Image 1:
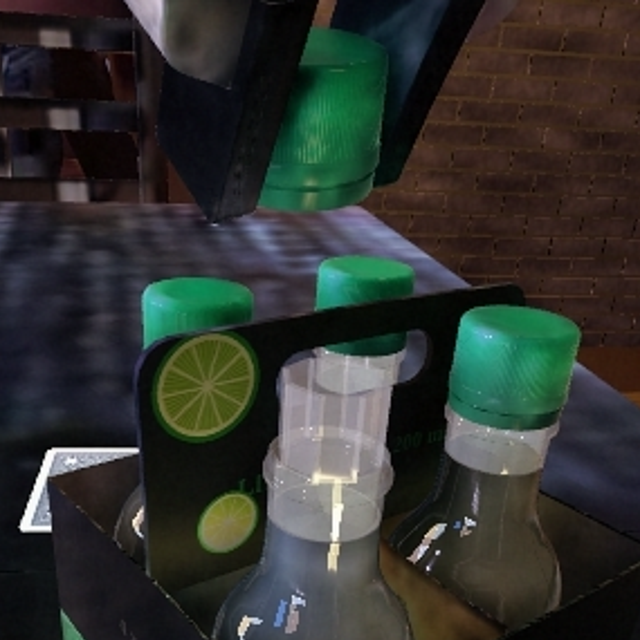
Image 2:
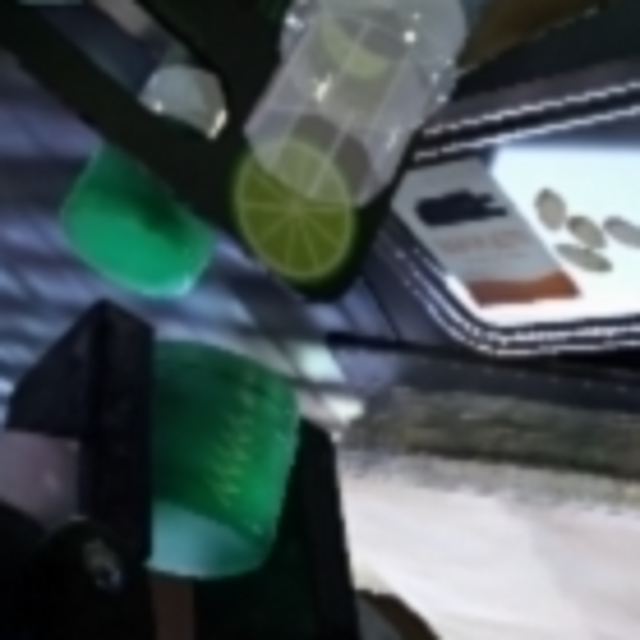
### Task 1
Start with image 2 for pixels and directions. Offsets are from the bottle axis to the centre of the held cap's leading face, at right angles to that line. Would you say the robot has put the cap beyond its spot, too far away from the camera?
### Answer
Yes
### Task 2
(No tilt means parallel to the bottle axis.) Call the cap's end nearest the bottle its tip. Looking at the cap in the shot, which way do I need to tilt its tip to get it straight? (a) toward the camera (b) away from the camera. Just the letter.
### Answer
a
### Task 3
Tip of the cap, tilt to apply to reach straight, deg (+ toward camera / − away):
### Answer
7°
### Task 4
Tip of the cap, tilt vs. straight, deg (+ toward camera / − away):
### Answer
-7°
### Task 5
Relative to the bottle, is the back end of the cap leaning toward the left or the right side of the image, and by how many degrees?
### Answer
Toward the right side, 11 degrees
